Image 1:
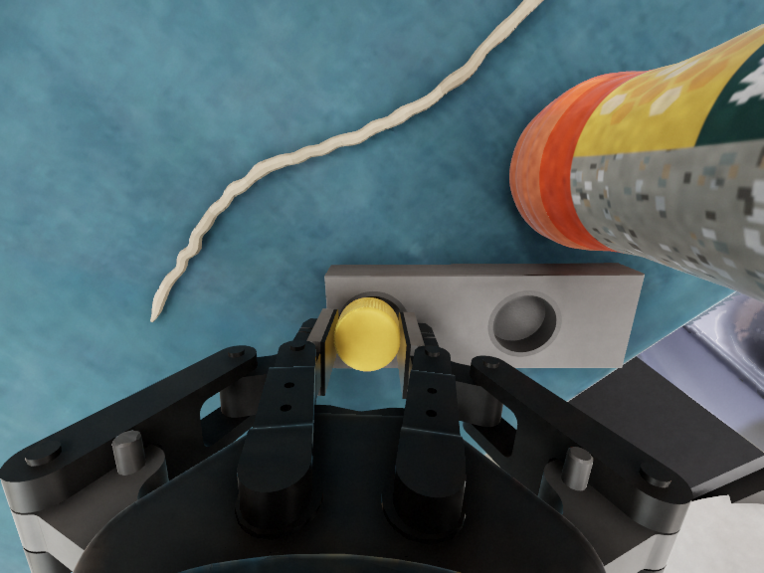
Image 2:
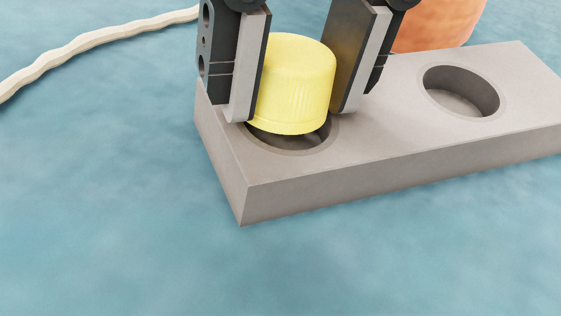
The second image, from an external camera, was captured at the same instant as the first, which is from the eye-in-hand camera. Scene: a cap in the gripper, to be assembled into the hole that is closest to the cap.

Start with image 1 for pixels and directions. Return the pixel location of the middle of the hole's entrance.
[373, 325]
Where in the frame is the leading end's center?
[368, 327]
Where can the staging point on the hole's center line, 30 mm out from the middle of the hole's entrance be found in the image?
[370, 357]
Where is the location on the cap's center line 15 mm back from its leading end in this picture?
[367, 336]
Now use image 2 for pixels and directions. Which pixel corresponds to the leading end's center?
[281, 108]
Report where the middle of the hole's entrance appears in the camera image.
[286, 116]
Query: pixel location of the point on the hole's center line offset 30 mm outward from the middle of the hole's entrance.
[306, 40]
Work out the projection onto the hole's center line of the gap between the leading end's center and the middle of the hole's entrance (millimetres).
3 mm
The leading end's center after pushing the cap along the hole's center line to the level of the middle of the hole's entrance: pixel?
[279, 116]
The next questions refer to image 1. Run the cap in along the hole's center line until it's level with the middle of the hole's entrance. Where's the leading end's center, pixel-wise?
[368, 324]
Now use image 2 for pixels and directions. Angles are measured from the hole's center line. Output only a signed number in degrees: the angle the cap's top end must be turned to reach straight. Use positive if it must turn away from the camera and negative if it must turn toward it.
-9
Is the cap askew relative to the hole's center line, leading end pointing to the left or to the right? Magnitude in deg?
right, 4°
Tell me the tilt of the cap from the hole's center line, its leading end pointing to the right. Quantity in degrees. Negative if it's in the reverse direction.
4
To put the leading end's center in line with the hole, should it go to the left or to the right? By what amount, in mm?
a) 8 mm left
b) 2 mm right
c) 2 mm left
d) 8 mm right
b
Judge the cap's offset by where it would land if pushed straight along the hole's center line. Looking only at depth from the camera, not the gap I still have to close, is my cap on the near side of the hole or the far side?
It's on the near side.
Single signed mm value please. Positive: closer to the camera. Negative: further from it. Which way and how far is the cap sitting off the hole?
1
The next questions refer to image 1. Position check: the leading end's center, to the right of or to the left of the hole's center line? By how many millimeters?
left, 2 mm
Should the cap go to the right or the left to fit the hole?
It should go to the right.
